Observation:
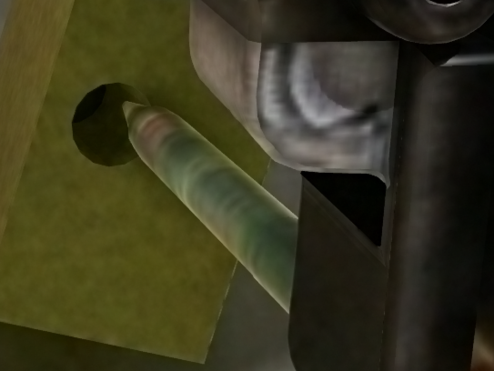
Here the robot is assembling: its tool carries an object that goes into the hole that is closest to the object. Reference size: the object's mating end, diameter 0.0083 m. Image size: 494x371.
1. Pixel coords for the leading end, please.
(126, 105)
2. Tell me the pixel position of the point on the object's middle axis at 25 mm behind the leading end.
(173, 150)
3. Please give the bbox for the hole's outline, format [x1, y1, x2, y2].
[71, 82, 154, 166]
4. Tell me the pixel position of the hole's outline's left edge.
(71, 127)
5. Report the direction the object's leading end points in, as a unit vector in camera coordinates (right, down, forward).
[-0.26, -0.26, 0.93]
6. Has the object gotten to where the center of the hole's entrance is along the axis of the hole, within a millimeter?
yes
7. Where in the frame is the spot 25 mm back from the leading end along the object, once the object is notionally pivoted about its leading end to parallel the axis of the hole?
(173, 142)
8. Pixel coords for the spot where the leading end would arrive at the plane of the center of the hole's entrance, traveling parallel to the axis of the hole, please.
(126, 105)
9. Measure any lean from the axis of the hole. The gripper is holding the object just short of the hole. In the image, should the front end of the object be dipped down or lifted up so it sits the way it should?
down
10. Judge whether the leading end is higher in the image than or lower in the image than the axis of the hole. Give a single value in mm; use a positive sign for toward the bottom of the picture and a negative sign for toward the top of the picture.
-3.0
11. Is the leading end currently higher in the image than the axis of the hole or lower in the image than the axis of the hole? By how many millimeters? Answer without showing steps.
3.0 mm higher
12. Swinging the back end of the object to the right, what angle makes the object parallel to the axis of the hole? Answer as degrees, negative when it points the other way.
0
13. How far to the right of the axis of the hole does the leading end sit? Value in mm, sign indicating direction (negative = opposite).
2.1
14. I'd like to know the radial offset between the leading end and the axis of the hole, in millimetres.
3.7
